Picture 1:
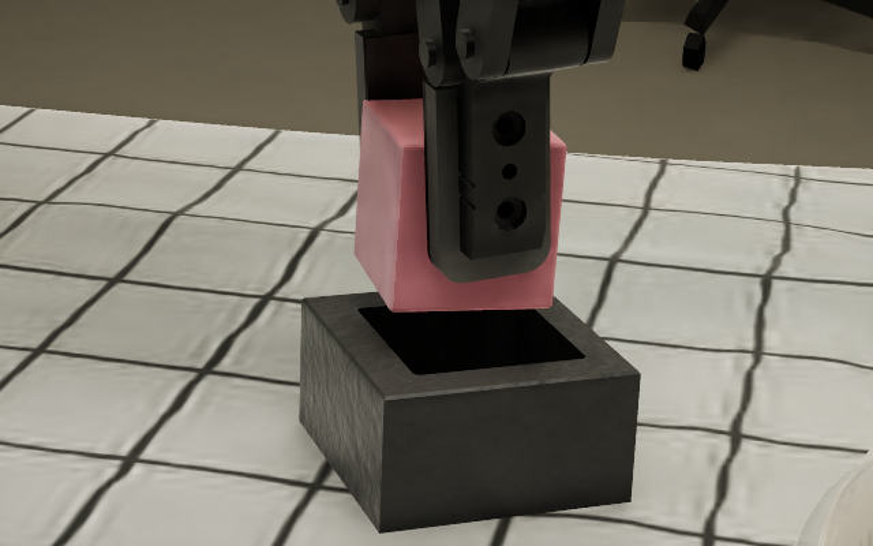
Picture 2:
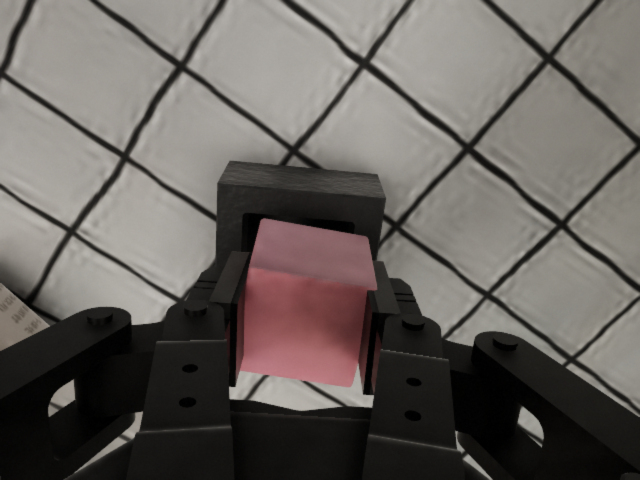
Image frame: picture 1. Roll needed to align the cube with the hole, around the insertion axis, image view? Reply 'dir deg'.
ccw 5.4
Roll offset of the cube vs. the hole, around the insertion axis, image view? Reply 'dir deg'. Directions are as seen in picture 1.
cw 5.4
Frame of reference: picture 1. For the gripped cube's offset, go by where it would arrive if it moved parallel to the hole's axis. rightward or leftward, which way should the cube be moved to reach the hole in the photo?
rightward
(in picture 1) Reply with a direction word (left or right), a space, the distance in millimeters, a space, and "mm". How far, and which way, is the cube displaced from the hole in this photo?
left 4.1 mm
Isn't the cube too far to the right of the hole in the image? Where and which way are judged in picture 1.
No
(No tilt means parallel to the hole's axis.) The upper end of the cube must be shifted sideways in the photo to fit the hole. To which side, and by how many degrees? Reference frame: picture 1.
Left, 1.7°
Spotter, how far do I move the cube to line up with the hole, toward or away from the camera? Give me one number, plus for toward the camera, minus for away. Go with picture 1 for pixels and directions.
+2.2 mm
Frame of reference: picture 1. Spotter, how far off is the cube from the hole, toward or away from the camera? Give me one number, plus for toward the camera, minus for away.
-2.2 mm
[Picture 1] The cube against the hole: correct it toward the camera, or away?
toward the camera
